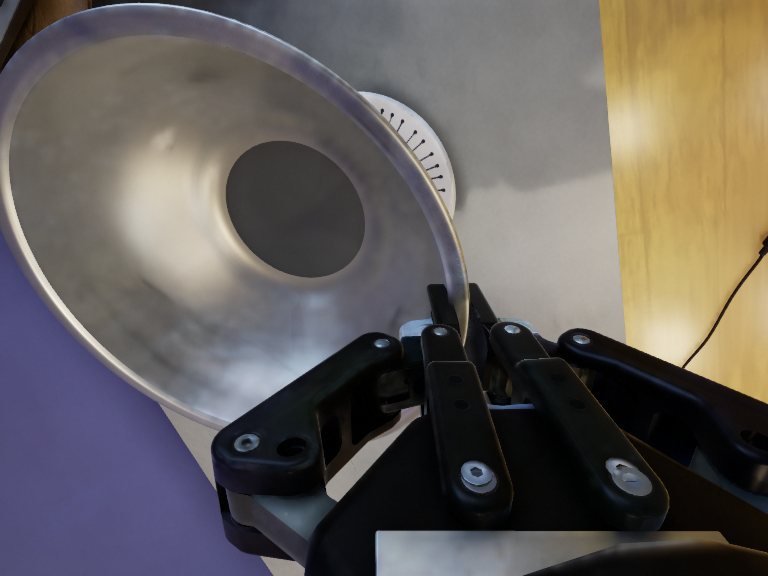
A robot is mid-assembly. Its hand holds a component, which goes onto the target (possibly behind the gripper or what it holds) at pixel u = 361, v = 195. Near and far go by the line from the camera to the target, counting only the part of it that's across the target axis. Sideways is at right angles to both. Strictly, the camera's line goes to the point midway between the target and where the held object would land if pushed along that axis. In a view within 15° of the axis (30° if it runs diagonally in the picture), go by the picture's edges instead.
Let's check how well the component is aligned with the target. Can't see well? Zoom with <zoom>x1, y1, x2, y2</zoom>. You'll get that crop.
<zoom>110, 0, 550, 440</zoom>
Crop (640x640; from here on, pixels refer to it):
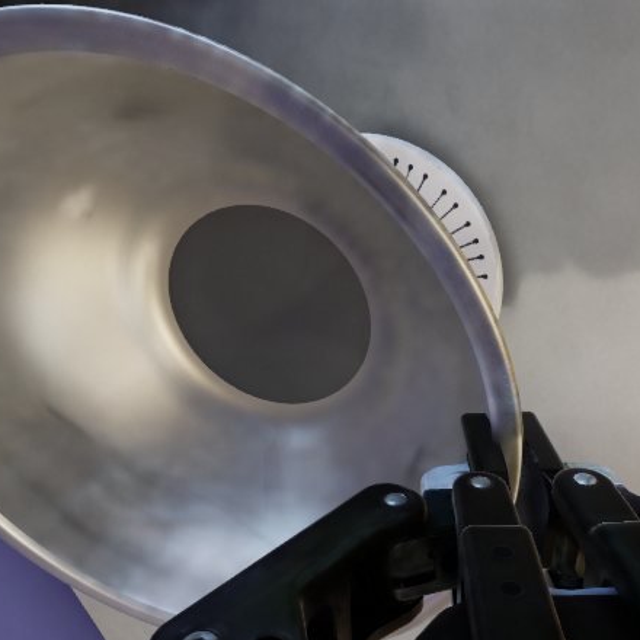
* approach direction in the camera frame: [0.36, -0.48, 0.80]
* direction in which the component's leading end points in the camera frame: [0.22, -0.57, 0.79]
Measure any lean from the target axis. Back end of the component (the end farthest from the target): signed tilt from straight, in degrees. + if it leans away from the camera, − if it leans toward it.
-4°
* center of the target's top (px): (365, 283)
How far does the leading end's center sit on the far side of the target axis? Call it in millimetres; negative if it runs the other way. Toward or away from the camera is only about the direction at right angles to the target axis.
+29
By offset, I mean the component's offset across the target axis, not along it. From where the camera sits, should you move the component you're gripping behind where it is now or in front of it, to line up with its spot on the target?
In front
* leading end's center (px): (268, 313)
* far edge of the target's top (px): (278, 343)
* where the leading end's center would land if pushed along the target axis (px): (298, 293)
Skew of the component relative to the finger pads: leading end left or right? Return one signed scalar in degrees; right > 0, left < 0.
+14
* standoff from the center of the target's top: 22 mm
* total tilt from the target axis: 9 deg
